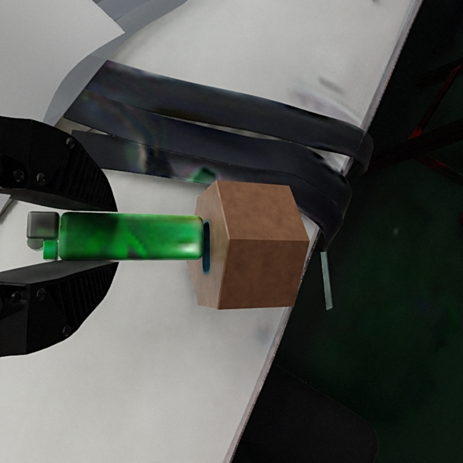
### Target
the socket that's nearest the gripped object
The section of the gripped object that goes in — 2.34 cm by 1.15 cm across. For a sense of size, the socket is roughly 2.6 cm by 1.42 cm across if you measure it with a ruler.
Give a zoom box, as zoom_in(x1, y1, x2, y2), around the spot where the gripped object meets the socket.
zoom_in(20, 100, 250, 330)
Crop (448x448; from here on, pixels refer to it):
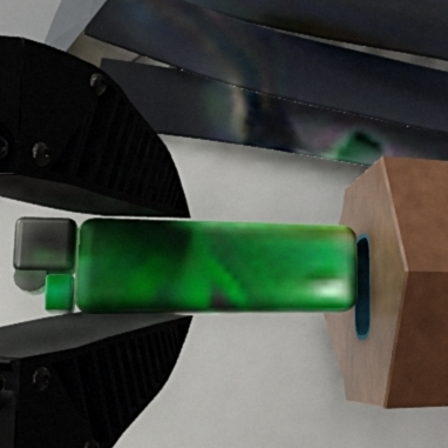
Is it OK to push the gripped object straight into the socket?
Not yet. Roll the gripped object 2° clockwise, as seen from its tail end. Shift the gripped object 4.6 mm toward the bottom of the picture. Then push it straight in.
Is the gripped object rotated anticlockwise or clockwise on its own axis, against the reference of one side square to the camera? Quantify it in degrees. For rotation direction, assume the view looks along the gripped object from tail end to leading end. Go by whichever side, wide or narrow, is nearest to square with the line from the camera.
10° anticlockwise
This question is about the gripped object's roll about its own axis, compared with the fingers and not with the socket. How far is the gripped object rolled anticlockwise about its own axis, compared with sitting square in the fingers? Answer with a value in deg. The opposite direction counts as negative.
+10
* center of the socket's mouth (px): (362, 286)
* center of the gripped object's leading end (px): (354, 269)
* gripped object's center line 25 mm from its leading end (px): (260, 266)
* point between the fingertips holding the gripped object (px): (139, 264)
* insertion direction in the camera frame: [0.94, 0.03, 0.33]
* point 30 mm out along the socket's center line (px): (248, 284)
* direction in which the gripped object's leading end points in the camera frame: [0.94, 0.03, 0.33]
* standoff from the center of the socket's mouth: 1.9 mm
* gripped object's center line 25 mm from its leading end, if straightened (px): (260, 267)
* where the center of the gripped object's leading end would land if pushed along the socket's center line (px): (362, 269)
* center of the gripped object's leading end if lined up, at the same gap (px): (355, 286)
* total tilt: 0°
